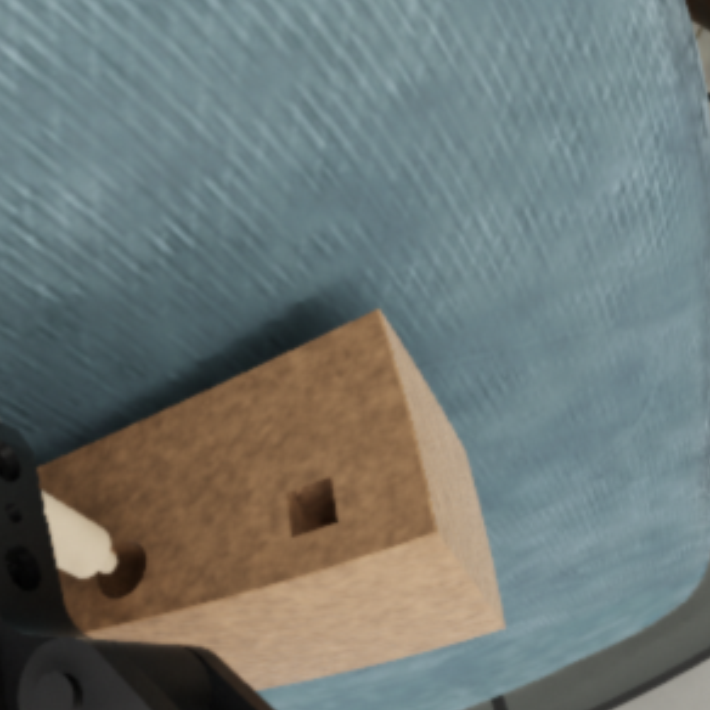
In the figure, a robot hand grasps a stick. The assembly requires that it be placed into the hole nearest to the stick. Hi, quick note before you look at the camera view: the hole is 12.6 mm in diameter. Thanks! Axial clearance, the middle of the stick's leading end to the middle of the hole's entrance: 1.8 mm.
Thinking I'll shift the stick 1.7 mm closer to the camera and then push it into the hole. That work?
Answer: Yes. It's already straight, so go ahead.

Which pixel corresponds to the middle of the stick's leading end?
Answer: (110, 564)

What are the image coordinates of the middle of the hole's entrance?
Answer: (121, 569)

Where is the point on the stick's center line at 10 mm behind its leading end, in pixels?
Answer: (78, 546)

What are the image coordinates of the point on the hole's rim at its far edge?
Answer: (102, 559)

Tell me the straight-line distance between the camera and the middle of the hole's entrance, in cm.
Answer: 14.3 cm

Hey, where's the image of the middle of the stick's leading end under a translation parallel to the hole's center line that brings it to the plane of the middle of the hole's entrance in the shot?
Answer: (116, 567)

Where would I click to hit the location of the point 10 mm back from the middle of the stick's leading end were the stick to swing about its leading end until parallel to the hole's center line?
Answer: (77, 546)

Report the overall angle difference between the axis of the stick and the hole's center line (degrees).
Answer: 0.9
